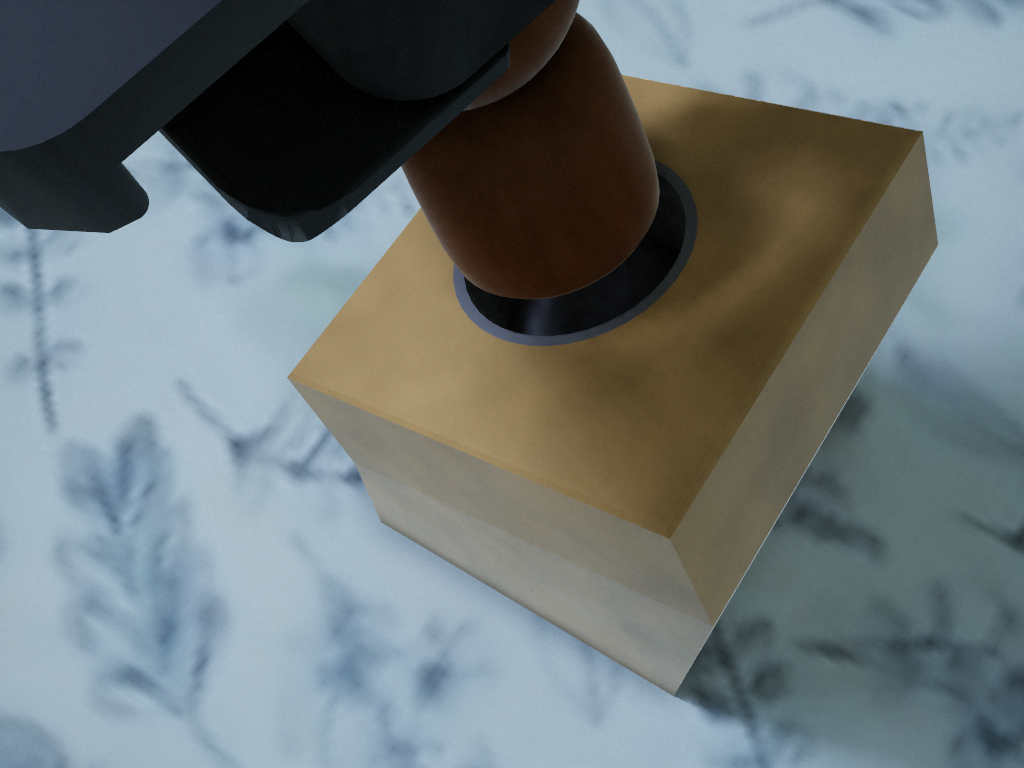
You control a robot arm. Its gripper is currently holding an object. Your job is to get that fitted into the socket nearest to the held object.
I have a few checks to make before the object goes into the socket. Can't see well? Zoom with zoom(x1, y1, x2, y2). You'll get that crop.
zoom(410, 0, 780, 370)
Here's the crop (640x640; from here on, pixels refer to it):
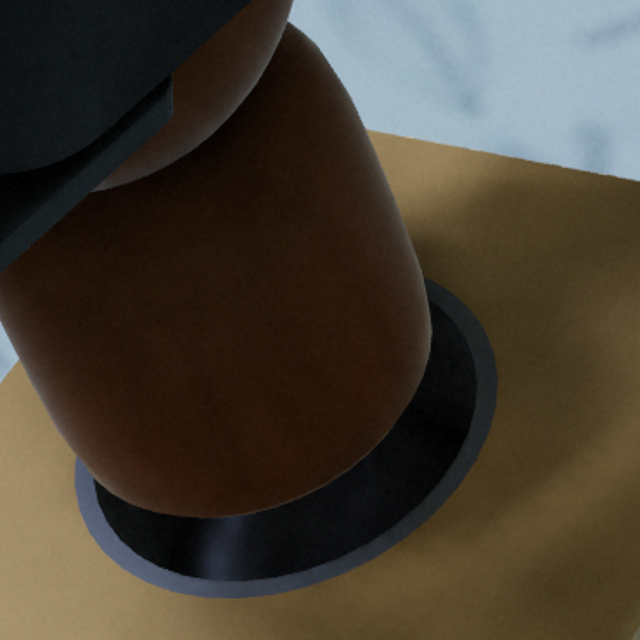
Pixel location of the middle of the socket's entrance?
(280, 421)
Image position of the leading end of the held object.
(255, 384)
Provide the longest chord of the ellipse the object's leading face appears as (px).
367
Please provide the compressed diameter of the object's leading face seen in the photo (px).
249
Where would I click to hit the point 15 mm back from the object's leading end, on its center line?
(195, 255)
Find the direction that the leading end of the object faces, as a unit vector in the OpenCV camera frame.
[0.34, 0.58, 0.74]
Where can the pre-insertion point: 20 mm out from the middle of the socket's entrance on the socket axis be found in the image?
(202, 250)
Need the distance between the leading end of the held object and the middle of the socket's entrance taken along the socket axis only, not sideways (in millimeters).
3
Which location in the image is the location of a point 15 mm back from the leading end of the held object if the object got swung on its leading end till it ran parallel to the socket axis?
(196, 255)
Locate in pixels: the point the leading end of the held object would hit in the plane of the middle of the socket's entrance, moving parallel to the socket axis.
(267, 412)
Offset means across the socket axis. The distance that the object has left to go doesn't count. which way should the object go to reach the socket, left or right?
right
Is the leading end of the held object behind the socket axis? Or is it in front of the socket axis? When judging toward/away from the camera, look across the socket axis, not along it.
behind
